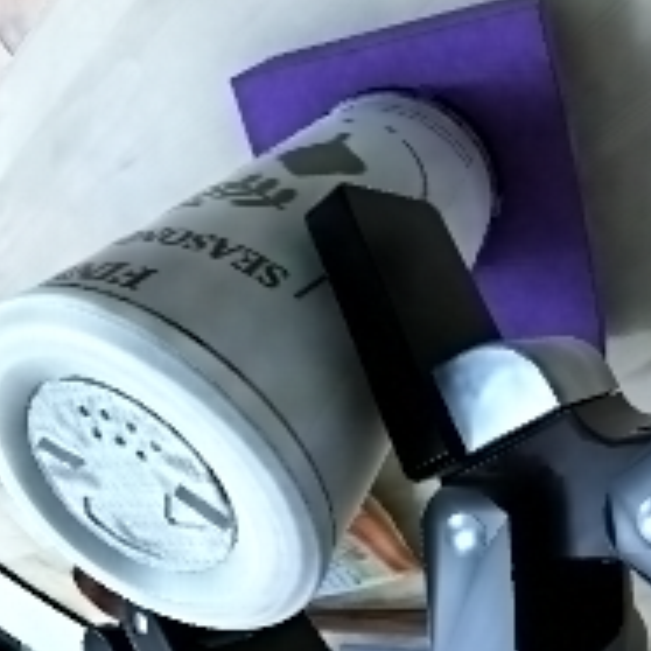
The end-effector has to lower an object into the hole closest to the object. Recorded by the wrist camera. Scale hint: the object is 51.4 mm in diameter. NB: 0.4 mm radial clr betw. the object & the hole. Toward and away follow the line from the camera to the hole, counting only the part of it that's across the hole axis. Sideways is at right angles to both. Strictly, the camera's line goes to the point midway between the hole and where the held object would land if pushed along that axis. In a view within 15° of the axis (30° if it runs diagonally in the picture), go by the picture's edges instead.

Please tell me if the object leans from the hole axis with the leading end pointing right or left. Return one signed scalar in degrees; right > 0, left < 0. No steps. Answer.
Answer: 4
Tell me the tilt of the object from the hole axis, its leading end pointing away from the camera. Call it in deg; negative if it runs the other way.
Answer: 2
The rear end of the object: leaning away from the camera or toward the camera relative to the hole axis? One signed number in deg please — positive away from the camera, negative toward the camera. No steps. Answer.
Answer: -2
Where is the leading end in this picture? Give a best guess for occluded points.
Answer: [393, 192]
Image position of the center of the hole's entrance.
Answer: [399, 185]
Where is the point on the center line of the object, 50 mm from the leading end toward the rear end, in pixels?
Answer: [315, 281]
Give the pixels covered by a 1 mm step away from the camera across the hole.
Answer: 3.5
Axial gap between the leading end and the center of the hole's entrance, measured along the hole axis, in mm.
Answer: 6.5 mm
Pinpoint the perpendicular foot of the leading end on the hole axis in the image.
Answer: [393, 195]
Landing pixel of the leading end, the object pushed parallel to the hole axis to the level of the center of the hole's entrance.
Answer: [399, 182]
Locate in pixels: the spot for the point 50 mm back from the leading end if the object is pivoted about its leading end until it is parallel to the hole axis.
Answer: [327, 298]
